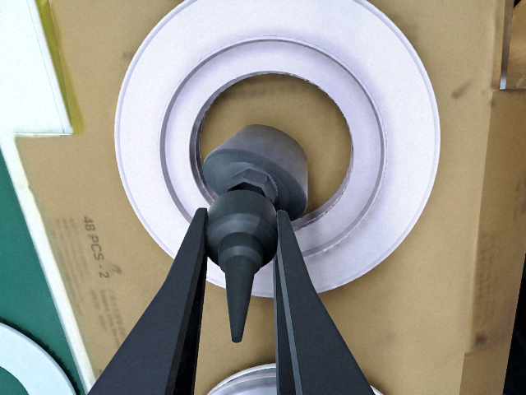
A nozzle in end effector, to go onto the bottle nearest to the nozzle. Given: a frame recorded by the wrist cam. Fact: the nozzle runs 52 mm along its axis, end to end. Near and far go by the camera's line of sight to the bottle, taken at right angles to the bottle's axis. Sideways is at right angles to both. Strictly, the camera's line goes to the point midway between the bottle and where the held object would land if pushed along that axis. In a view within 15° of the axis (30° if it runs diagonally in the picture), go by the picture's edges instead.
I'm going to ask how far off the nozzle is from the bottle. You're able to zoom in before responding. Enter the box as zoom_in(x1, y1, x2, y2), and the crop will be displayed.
zoom_in(90, 100, 340, 350)
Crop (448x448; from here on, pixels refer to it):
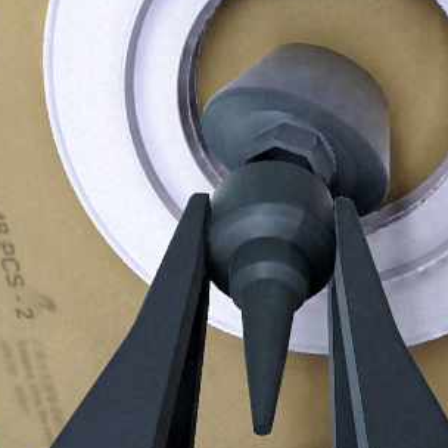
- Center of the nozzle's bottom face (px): (272, 212)
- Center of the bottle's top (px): (279, 186)
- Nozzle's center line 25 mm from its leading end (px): (268, 296)
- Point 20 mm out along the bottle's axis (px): (261, 224)
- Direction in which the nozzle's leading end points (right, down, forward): [-0.02, -0.54, 0.84]
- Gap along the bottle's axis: 4.2 mm
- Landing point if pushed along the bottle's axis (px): (275, 205)
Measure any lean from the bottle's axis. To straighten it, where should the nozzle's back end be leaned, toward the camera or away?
It should be leaned toward the camera.
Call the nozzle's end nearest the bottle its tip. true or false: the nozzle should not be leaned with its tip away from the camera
false
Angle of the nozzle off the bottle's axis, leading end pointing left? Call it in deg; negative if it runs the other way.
13
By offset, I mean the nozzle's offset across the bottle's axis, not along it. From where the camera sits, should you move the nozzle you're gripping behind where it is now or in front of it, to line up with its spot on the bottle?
In front
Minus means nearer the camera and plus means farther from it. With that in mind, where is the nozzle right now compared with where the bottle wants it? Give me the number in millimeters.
+4.3 mm
